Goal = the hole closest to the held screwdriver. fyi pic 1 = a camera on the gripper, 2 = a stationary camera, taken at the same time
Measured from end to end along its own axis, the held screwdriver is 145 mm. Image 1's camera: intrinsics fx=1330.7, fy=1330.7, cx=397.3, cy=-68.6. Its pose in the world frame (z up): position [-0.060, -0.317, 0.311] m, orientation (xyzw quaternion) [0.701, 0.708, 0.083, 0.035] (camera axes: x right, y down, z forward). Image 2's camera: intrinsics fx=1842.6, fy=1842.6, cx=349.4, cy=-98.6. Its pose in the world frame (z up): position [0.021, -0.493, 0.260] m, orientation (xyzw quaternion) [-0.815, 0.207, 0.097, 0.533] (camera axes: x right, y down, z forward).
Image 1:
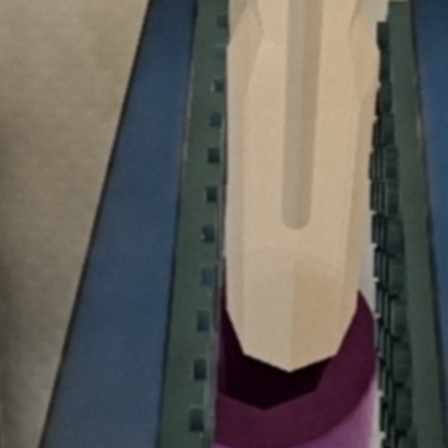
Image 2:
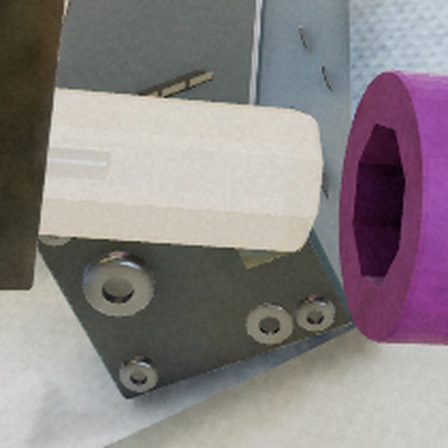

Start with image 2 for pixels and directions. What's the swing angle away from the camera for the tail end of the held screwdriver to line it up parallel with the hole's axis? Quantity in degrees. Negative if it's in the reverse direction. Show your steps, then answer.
Leading end at (308, 180)
20 mm back along its center line: (127, 166)
If it were straight, that would be at (127, 169)
The difference has a component of 0.9 px away from the camera
At about 1.72 px/mm, that's 0.9 / 1.72 = 0.5 mm
Its tail end leans asin(0.5 / 20) = 1° that way, so its leading end points toward the camera
Answer: -1
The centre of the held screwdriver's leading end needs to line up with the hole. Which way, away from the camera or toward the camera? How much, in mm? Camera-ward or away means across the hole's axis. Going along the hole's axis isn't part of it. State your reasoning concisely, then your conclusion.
Image 2: leading end at (308, 180), hole at (377, 203)
Image 1: leading end at (291, 318), hole at (266, 343)
Let g be the gap along the axis, d the offset away from image 2's camera, and s the offset downward in image 2
s ≈ -2.0 mm
In image 2 it looks 7.8 mm out along the axis: 0.95 g + 0.31 d = 7.8
In image 1 it looks 3.2 mm across the axis (right is positive): 0.91 d - 0.42 s = 3.2
Solving: g = 7.4 mm, d = 2.6 mm
Answer: 2.6 mm toward
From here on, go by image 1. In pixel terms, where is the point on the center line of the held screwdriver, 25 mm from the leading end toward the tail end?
(296, 203)
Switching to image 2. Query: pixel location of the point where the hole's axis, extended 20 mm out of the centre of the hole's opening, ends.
(199, 192)
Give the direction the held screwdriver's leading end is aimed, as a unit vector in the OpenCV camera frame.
[0.96, 0.12, 0.26]
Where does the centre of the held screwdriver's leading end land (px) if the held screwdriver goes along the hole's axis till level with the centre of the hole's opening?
(371, 184)
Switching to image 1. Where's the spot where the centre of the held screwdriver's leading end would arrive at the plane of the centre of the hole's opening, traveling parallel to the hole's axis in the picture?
(291, 347)
